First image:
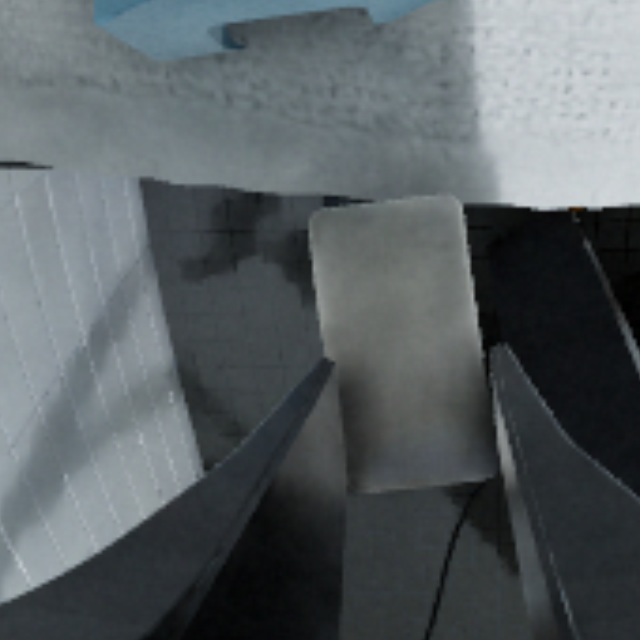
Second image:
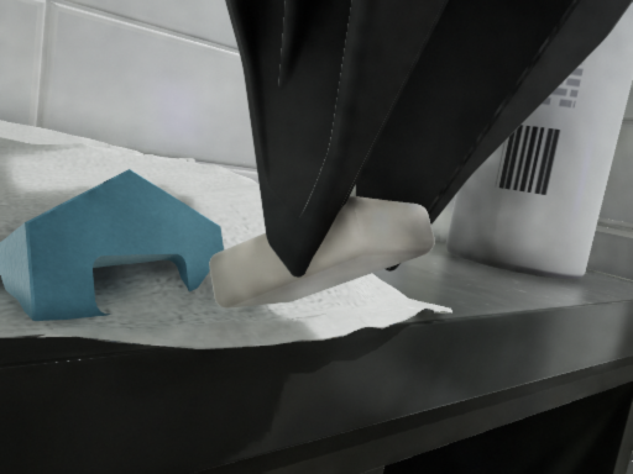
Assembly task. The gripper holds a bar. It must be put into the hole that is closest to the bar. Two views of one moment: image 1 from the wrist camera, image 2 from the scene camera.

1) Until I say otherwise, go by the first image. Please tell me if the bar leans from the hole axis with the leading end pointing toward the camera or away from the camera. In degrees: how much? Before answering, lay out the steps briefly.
If it were straight, the bar would be seen about 86° from end-on
It's seen about 84° from end-on
Its tail end leans 86 - 84 = 2° toward the camera, so its leading end points away from the camera
=> away, 2 deg
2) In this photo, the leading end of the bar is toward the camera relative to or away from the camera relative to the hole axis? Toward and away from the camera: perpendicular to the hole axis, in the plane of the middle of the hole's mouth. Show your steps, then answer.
The first image: leading end at (385, 203), hole at (291, 29)
The second image: leading end at (249, 280), hole at (144, 282)
Let g be the gap along the axis, d the offset away from the first image's camera, and s the offset to the right in the first image
s ≈ 13.2 mm
In the first image it looks 30.0 mm out along the axis: 0.96 g + 0.29 d - 0.02 s = 30.0
In the second image it looks 9.4 mm across the axis (down is positive): 0.89 d + 0.45 s = 9.4
Solving: g = 30.4 mm, d = 3.9 mm
=> away
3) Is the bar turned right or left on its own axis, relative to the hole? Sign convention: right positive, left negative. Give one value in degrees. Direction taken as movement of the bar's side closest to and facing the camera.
1
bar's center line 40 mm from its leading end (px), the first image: (418, 437)
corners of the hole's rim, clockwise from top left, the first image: (198, 27), (364, 4), (377, 31), (228, 51)
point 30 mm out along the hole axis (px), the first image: (305, 207)
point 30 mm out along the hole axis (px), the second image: (203, 258)
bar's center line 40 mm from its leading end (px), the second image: (368, 234)
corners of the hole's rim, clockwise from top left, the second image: (90, 255), (184, 253), (191, 305), (96, 315)
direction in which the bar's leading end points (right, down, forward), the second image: [-0.69, 0.29, 0.66]
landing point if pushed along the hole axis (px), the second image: (185, 300)
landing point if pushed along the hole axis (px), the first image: (367, 29)
